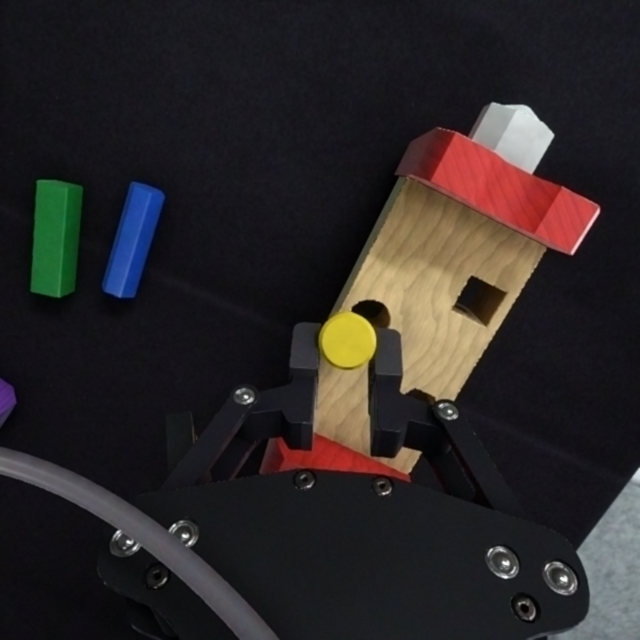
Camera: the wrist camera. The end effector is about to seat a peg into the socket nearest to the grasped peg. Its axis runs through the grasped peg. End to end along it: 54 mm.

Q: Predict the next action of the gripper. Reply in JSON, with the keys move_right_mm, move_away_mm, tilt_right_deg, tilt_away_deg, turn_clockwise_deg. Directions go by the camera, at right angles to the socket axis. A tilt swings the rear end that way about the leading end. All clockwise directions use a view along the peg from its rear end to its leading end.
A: {"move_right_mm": 9.6, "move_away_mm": -1.8, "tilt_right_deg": -2, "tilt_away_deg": 14, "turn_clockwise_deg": 0}
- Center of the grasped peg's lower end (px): (344, 331)
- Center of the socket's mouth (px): (369, 319)
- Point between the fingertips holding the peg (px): (345, 349)
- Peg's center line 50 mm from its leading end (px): (347, 340)
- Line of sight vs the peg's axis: 3°
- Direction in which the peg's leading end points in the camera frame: [0.03, -0.03, 1.00]
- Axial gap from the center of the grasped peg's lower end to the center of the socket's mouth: 7.8 mm
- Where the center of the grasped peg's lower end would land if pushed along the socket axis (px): (344, 325)
